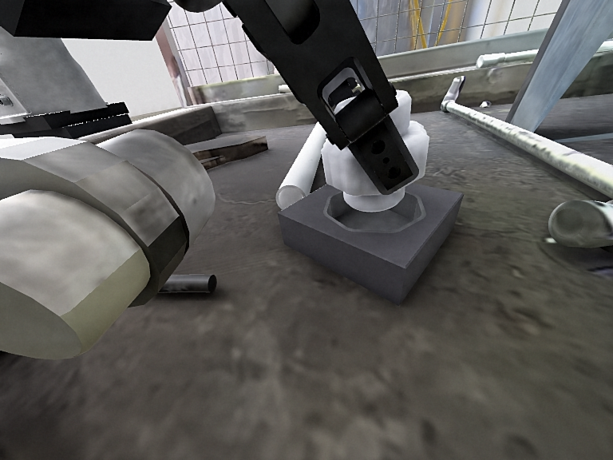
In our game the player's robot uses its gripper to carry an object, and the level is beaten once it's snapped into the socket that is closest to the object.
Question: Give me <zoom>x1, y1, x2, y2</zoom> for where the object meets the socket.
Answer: <zoom>270, 120, 470, 320</zoom>
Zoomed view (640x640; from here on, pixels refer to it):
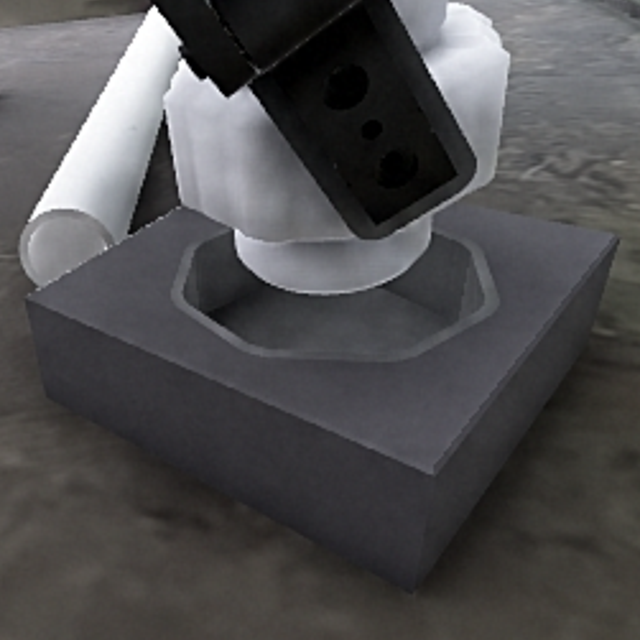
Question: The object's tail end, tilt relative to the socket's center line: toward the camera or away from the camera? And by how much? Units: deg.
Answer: Toward, 5 degrees
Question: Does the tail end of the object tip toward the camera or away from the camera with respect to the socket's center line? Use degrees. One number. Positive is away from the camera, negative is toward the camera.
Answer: -5
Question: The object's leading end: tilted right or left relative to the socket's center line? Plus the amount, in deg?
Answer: Right, 4 degrees
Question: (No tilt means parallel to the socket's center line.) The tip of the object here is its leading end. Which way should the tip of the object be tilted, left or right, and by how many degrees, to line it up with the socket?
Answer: Left, 4 degrees
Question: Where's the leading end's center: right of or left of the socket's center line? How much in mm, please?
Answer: Right, 0.6 mm
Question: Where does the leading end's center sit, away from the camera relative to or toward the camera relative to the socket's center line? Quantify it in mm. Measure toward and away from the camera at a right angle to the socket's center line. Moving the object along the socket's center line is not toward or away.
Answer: Away, 1.7 mm
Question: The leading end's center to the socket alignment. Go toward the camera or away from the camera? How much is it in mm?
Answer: Toward, 1.7 mm
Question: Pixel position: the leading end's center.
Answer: [330, 245]
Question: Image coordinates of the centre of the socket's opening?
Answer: [326, 271]
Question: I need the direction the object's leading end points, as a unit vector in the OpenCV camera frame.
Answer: [0.20, 0.77, 0.61]
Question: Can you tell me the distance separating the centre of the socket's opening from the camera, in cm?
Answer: 17.9 cm
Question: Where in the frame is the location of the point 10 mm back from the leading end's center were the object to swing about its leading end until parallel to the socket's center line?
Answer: [332, 205]
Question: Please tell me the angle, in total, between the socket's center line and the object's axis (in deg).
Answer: 6 degrees
